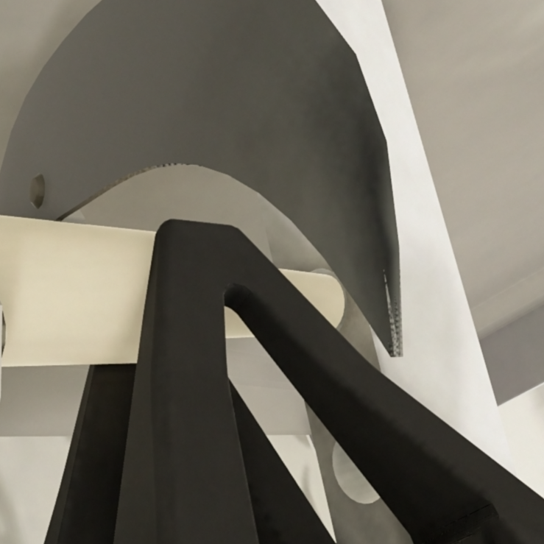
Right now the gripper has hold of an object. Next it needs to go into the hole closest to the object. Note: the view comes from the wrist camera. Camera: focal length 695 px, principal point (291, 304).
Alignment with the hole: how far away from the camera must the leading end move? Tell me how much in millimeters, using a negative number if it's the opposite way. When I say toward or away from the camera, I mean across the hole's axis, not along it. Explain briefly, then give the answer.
Leading end at (324, 304), hole at (320, 304)
Gap along the axis ≈ 3.0 mm
Pushed straight in, it lands at (334, 303)
Its miss has a component of 13.6 px nearer to the camera
Scale that way ≈ 3.42 px/mm
Offset = 13.6 / 3.42 = 4.0 mm
=> 4.0
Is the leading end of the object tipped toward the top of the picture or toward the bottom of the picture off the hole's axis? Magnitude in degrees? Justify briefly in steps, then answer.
Leading end at (324, 304)
50 mm back along its center line: (88, 294)
If it were straight, that would be at (96, 309)
The difference has a component of 15.4 px toward the top of the picture
At about 6.38 px/mm, that's 15.4 / 6.38 = 2.4 mm
Its back end leans asin(2.4 / 50) = 3° that way, so its leading end points toward the bottom of the picture
=> down, 3°
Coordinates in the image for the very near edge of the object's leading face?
(344, 303)
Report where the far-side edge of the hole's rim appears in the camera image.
(296, 304)
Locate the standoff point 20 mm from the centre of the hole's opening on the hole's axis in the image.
(246, 306)
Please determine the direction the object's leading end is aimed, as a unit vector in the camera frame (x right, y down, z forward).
[0.77, 0.03, 0.63]
